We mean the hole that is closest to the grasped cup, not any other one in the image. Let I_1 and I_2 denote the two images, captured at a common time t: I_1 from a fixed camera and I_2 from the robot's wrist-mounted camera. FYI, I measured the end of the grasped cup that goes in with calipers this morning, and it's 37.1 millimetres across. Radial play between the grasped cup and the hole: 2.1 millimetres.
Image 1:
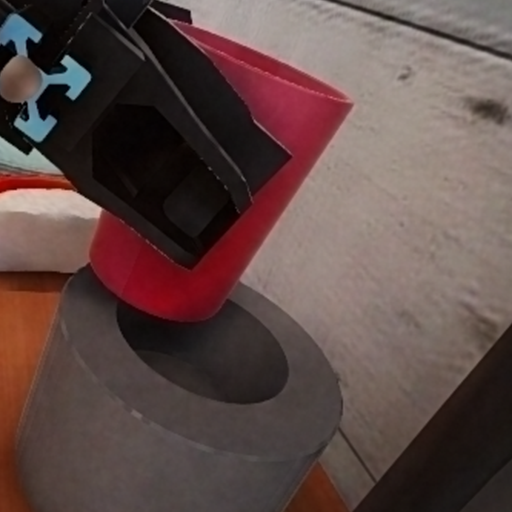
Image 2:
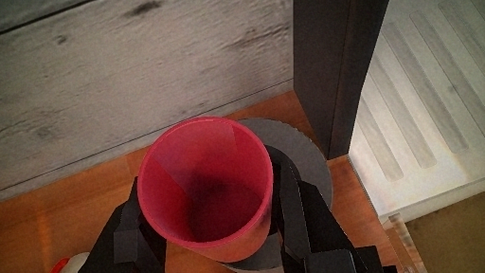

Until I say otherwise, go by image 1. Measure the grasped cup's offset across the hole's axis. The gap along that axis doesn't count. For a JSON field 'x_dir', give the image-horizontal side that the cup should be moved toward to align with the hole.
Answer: right
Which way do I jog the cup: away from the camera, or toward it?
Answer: toward
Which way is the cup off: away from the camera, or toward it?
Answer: away
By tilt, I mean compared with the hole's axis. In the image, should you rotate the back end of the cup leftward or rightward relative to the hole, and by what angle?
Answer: Leftward, 2.9°
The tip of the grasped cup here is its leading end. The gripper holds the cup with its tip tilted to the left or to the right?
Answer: The tip is tilted to the left.
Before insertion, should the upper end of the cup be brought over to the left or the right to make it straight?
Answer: left
